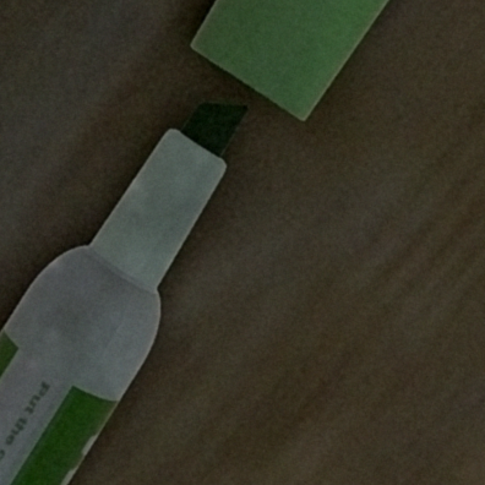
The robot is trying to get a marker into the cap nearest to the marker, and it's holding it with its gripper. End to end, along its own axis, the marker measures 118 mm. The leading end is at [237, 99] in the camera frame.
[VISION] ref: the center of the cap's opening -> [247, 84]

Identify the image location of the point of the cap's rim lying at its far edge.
[246, 84]

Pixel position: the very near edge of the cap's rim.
[247, 84]

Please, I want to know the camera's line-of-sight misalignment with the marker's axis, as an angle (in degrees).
89.1

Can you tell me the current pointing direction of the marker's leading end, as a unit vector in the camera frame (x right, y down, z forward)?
[0.53, -0.82, -0.22]

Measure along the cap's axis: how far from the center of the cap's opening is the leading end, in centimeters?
0.20 cm

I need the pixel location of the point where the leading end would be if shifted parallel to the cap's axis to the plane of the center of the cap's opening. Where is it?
[247, 84]

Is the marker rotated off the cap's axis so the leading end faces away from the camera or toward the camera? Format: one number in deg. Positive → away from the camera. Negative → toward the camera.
1.5
